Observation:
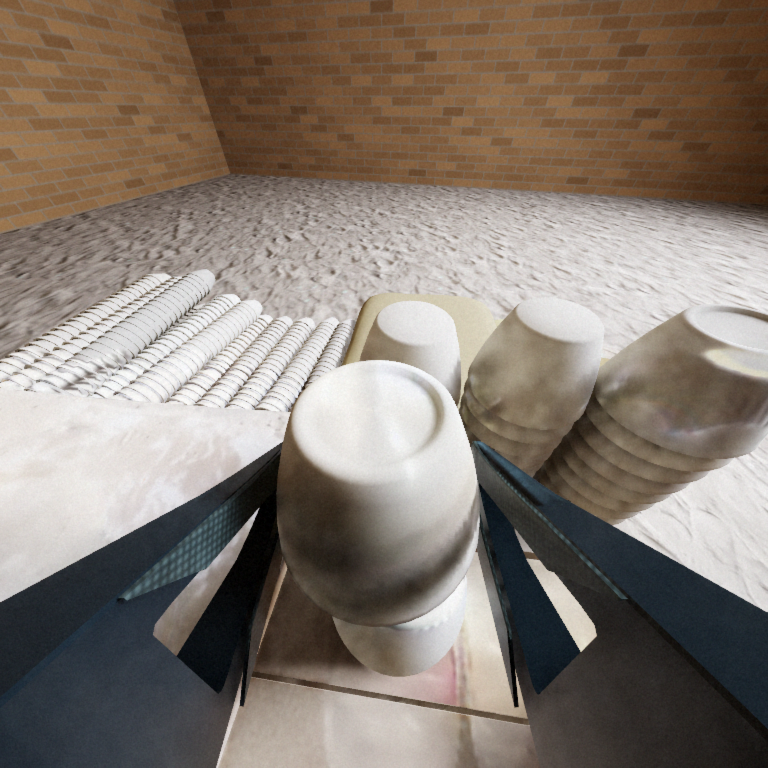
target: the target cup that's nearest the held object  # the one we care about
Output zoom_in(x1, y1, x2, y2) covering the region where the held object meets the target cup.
zoom_in(200, 380, 550, 730)
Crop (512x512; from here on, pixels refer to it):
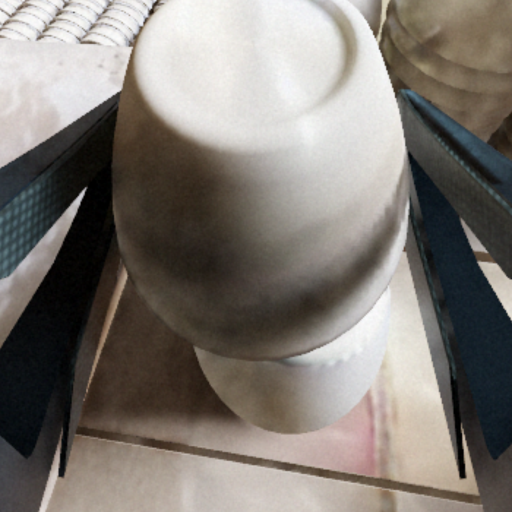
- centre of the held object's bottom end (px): (262, 175)
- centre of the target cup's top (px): (295, 257)
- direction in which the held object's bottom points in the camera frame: [0.02, 0.76, 0.64]
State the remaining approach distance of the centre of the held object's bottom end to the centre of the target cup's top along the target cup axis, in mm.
Unclear from nearly end-on: roughly 16 to 30 mm. A look from the side would help.
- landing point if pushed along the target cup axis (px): (263, 205)
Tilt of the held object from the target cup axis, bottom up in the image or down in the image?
down
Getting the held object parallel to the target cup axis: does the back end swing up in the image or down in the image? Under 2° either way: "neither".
down
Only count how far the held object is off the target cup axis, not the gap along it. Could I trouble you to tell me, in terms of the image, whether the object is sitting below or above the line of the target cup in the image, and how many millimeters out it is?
Above, 13.0 mm
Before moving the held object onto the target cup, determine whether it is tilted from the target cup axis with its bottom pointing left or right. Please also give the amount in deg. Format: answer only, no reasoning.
right, 1°
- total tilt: 6°
